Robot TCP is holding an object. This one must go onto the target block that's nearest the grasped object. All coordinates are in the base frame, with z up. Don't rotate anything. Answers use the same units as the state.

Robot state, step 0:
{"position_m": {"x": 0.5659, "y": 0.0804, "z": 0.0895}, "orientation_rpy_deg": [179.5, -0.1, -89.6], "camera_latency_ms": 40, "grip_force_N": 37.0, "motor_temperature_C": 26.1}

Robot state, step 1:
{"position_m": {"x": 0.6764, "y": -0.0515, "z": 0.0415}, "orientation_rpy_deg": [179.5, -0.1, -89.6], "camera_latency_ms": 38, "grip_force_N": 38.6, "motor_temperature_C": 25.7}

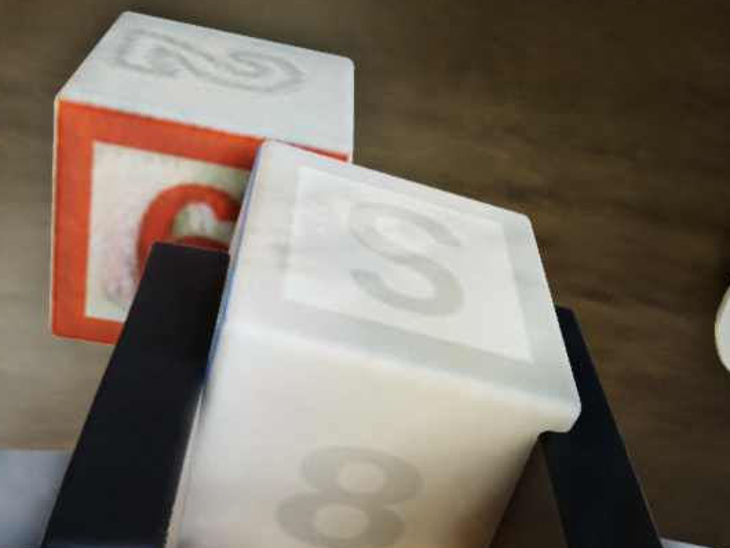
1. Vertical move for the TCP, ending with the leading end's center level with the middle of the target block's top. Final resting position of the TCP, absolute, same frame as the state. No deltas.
{"x": 0.6764, "y": -0.0515, "z": 0.0400}

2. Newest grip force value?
38.6 N

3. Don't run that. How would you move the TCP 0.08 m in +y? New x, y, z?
{"x": 0.6764, "y": 0.0285, "z": 0.0415}
